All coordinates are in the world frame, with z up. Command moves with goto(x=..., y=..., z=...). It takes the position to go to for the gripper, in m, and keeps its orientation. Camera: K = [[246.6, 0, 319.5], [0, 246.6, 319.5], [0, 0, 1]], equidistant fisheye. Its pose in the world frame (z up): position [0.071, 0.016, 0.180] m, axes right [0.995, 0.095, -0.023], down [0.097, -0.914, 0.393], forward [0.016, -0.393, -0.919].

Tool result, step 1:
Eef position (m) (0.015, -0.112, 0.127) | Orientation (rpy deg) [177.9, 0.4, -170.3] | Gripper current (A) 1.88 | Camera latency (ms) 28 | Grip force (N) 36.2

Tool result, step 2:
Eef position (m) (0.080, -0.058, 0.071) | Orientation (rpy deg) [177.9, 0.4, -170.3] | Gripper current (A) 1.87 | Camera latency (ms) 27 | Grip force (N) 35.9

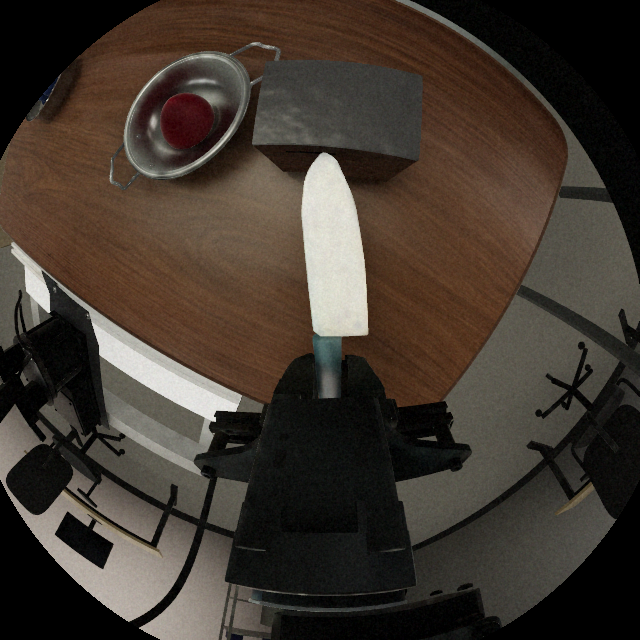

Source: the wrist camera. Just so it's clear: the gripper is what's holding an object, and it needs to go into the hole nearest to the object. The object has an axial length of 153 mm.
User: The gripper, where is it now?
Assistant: (0.080, -0.058, 0.071)

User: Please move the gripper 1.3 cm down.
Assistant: goto(x=0.080, y=-0.058, z=0.058)
